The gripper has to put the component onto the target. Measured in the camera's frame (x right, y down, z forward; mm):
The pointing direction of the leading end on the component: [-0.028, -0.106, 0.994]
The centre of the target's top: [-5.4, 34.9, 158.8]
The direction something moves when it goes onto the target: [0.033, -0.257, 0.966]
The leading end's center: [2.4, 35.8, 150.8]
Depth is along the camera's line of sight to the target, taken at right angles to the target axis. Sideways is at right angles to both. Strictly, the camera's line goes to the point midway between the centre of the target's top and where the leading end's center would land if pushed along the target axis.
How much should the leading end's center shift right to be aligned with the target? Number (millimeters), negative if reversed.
-7.9
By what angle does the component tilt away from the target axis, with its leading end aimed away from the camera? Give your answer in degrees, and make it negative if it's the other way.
9
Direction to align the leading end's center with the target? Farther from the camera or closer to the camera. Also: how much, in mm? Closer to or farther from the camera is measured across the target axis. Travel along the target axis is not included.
Farther, 1.8 mm
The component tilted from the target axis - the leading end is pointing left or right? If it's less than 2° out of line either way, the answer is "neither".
Left
